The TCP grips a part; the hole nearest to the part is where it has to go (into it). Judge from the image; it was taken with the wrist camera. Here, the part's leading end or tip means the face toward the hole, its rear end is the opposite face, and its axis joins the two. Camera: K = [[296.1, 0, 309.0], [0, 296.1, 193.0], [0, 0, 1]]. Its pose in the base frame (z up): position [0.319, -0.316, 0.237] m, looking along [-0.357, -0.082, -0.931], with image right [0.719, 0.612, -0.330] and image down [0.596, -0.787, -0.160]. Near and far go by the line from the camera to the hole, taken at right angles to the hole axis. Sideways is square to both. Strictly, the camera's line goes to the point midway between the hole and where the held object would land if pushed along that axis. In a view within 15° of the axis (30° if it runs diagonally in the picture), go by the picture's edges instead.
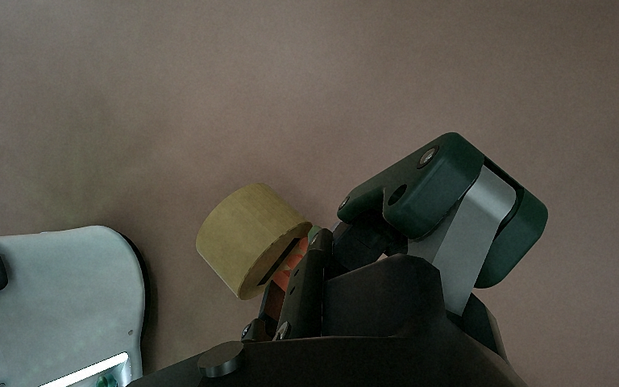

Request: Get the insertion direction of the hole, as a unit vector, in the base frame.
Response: [-1.00, 0.00, 0.00]
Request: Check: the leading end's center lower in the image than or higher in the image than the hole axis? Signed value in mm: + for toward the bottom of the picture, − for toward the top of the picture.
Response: -6.4
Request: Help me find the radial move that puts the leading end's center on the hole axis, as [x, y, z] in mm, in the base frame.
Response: [0.0, -6.0, 2.1]
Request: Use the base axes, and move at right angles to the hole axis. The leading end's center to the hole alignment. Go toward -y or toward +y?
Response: -y
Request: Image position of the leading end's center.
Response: (290, 256)
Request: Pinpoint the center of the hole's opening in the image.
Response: (279, 261)
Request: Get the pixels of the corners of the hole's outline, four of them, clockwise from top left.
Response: (294, 237), (300, 238), (264, 284), (256, 286)
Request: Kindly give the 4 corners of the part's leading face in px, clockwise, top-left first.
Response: (304, 235), (309, 235), (277, 276), (271, 278)
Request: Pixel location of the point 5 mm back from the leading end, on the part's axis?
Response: (297, 262)
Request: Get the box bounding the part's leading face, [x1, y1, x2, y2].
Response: [271, 235, 309, 278]
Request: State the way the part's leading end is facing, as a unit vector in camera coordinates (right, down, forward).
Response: [-0.72, -0.59, 0.36]
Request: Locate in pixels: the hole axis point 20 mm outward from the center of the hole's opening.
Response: (305, 287)
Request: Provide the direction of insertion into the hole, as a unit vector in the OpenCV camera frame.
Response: [-0.72, -0.60, 0.36]
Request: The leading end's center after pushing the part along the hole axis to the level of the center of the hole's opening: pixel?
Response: (287, 253)
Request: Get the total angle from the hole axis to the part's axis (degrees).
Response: 0 degrees
